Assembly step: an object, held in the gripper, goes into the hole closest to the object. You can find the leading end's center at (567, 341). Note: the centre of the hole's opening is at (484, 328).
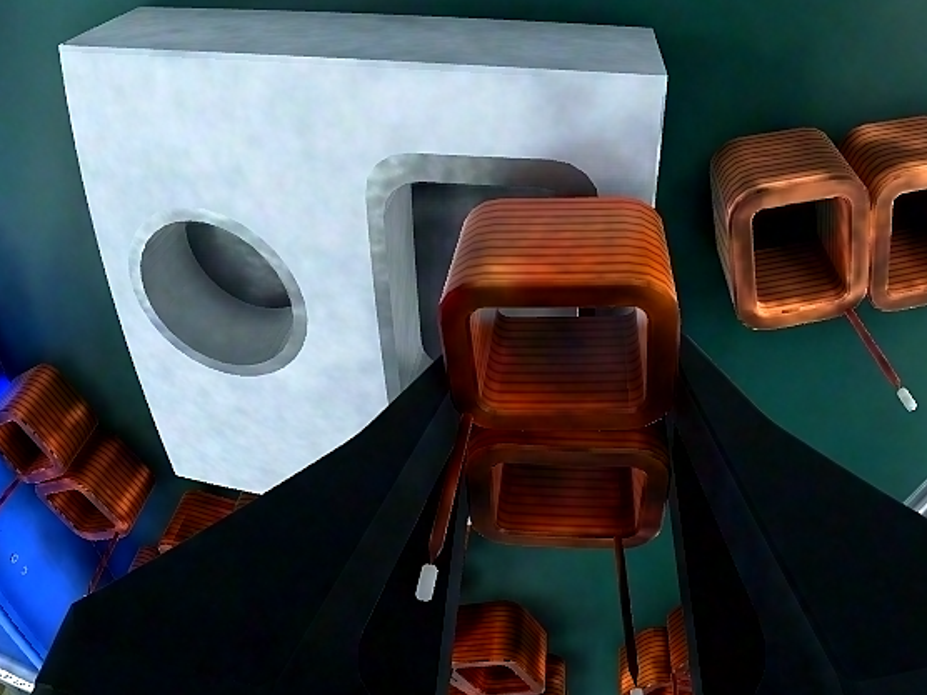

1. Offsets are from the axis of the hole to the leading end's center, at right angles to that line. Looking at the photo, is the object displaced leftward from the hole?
No
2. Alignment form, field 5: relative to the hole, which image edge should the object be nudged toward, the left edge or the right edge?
Left edge
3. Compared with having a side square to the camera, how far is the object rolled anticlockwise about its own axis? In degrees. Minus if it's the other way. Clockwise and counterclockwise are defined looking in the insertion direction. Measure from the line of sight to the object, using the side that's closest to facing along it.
3
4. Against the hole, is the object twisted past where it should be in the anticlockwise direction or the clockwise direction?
anticlockwise
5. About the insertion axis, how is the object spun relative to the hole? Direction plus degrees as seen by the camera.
CCW 3°
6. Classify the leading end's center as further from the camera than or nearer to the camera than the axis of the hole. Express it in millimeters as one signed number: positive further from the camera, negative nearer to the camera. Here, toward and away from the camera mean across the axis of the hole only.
-4.0
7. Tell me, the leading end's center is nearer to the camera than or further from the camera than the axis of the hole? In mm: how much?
nearer, 4.0 mm
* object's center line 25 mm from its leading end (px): (564, 453)
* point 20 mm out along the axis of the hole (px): (469, 408)
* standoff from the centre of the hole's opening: 5.6 mm
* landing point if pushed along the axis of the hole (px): (568, 320)
